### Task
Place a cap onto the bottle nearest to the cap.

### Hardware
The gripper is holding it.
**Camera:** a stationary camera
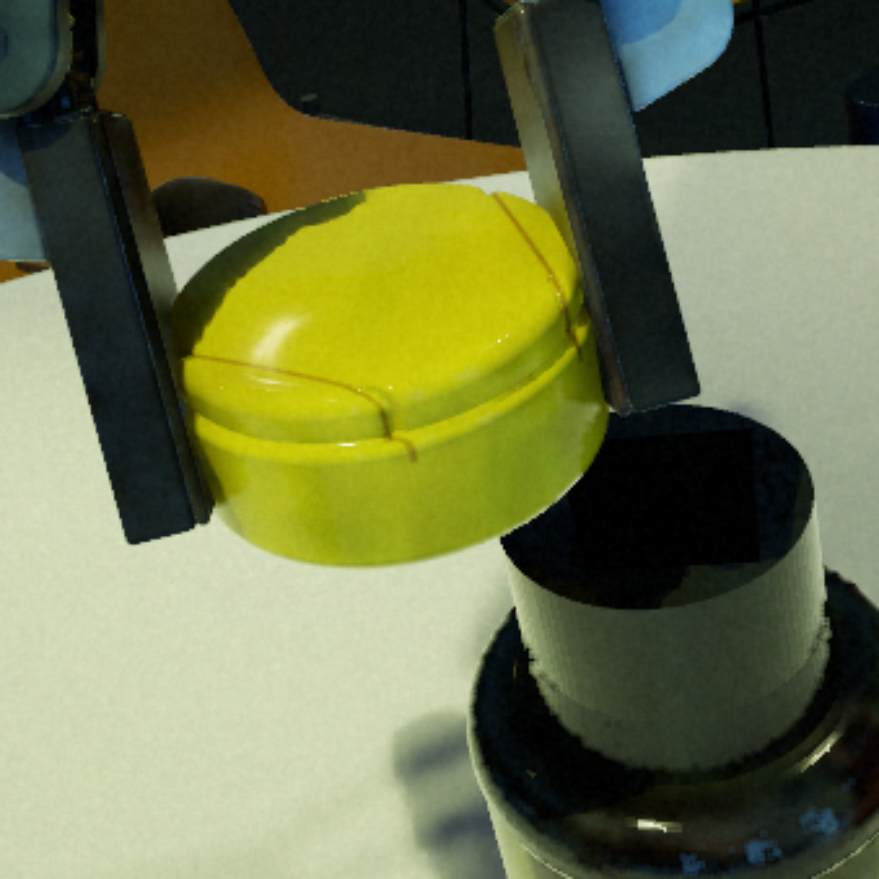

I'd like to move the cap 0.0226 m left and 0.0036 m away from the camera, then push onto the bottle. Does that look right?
No. That move goes the wrong way. Move the cap 0.0226 m right and 0.0036 m away from the camera. Then guide it straight on.
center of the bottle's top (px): [650, 497]
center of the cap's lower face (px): [403, 429]
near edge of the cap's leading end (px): [416, 564]
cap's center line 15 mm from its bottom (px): [371, 298]
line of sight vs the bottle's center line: 51.1°
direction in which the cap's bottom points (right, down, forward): [0.20, 0.87, 0.46]
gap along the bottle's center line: 0.0172 m
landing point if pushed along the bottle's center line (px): [439, 564]
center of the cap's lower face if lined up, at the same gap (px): [625, 360]
